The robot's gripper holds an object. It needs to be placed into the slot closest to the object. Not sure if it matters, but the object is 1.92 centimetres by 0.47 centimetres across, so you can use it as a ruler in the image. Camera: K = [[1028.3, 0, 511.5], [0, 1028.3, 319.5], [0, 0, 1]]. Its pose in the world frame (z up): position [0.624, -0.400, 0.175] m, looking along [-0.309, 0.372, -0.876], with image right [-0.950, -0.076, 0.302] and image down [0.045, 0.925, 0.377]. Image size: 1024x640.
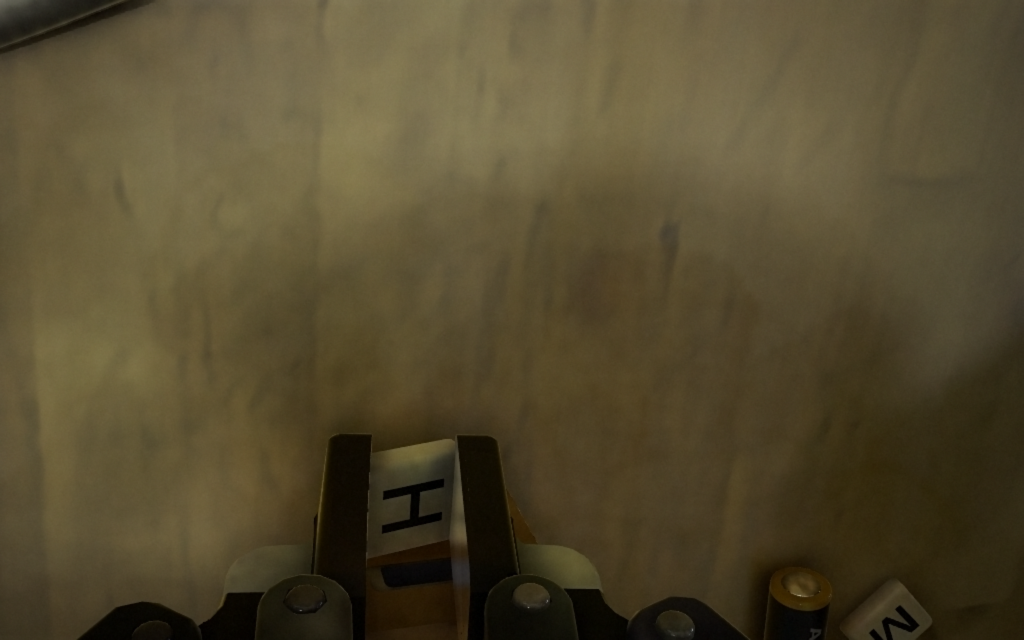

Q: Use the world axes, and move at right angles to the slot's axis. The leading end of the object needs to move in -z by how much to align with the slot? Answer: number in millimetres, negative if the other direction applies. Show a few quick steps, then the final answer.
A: Move right ≈ 6.4 mm, along [-0.97, 0.00, 0.26]
Move away from the camera ≈ -0.1 mm, along [-0.26, 0.00, -0.97]
z: 6.4 × 0.26 + -0.1 × -0.97 = 1.8 mm
So: -1.8
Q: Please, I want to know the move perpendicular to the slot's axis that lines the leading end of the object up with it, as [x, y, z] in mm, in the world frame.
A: [-6.2, 0.0, 1.7]
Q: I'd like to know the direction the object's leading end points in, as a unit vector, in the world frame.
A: [-0.01, 1.00, -0.06]
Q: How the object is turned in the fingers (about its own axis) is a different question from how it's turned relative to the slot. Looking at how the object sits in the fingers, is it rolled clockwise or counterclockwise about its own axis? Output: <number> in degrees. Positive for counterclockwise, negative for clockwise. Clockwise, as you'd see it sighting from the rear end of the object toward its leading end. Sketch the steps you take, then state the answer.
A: Across its leading end, its midline runs from (353, 555) to (453, 532)
Square in the fingers, that would run from (350, 543) to (458, 544)
So it's rolled about 21° counterclockwise
So: 21
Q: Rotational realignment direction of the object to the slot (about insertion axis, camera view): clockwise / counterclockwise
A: clockwise
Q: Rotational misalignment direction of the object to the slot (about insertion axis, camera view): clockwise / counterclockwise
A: counterclockwise
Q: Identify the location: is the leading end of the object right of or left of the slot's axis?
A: Left
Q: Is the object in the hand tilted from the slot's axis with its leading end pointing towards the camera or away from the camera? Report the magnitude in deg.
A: Away, 4°
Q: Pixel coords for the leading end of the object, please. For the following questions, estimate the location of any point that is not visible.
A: (404, 543)
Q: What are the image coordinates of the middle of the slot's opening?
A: (439, 571)
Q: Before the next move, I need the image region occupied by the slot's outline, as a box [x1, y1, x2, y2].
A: [379, 555, 498, 588]
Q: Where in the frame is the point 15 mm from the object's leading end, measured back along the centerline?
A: (408, 473)
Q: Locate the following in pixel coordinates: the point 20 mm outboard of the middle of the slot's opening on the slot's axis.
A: (445, 474)
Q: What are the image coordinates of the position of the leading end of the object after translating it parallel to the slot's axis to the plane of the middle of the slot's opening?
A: (403, 569)
